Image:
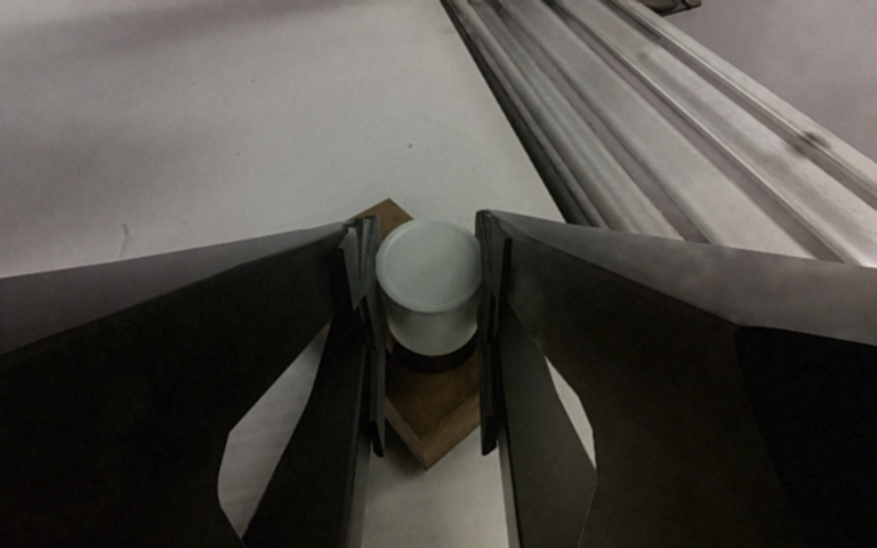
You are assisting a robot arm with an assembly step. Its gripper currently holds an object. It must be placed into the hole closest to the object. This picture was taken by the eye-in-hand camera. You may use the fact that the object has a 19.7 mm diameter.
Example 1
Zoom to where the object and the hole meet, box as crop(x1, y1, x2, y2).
crop(320, 210, 540, 430)
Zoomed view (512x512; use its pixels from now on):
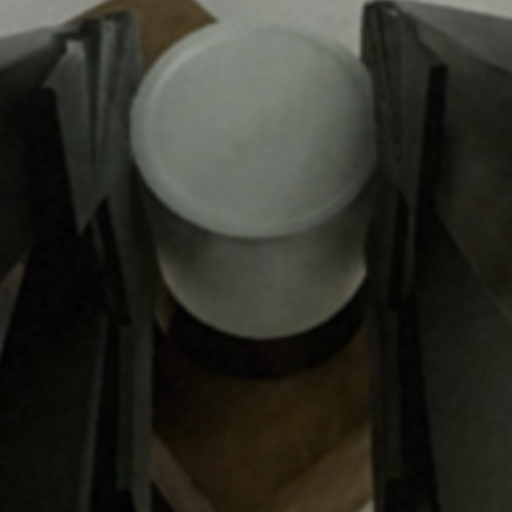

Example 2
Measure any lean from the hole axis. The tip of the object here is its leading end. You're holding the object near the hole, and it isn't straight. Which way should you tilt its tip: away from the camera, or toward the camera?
toward

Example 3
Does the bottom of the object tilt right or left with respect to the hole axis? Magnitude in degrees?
0°

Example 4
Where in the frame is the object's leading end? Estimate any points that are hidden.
(264, 234)

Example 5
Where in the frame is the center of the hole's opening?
(261, 277)

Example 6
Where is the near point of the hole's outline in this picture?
(268, 380)

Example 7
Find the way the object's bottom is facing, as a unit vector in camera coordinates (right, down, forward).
[0.01, 0.47, 0.88]

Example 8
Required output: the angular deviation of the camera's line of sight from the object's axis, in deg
24

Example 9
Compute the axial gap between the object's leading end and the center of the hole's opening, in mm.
7

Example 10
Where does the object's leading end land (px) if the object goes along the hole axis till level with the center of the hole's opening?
(266, 275)

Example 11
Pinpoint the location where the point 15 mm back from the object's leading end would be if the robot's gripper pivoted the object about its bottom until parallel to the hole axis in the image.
(257, 127)
